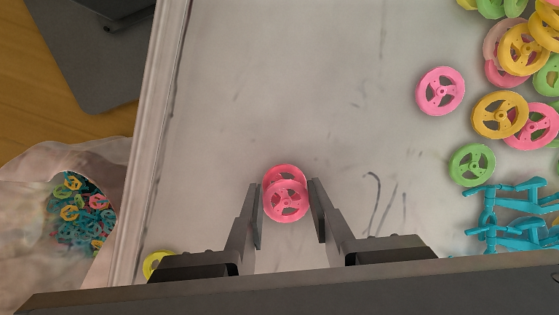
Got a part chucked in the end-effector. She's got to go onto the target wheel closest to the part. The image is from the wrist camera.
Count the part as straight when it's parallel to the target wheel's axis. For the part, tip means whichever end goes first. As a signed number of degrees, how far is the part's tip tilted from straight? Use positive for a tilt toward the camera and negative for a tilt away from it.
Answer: +8°

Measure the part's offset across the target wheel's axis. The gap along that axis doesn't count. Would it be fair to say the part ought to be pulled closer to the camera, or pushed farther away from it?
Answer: pulled
